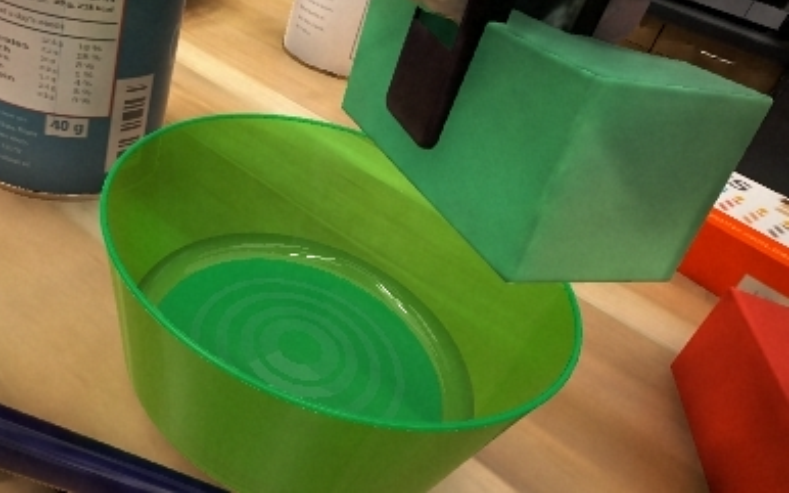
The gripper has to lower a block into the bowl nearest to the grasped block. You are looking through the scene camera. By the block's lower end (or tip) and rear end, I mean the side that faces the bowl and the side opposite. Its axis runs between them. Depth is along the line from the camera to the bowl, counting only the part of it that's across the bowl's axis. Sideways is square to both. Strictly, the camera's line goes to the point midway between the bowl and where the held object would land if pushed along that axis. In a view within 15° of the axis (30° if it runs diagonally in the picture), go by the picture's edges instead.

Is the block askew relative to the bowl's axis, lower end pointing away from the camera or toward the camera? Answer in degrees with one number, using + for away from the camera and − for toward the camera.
-3
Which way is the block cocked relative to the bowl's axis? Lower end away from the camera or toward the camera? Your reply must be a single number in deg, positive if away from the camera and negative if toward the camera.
-3
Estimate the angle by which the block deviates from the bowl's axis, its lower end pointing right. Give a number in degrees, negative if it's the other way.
3
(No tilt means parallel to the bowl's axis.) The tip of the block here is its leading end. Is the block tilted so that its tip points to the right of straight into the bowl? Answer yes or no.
yes
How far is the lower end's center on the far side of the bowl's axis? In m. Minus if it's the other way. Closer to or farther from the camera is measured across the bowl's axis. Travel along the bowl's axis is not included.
-0.0013
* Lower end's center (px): (477, 181)
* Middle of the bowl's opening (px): (343, 225)
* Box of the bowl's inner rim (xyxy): [107, 115, 577, 421]
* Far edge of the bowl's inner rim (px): (389, 142)
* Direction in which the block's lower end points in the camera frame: [-0.20, 0.88, 0.43]
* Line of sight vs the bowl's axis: 58°
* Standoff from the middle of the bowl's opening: 0.0250 m
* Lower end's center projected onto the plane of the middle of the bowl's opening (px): (437, 267)
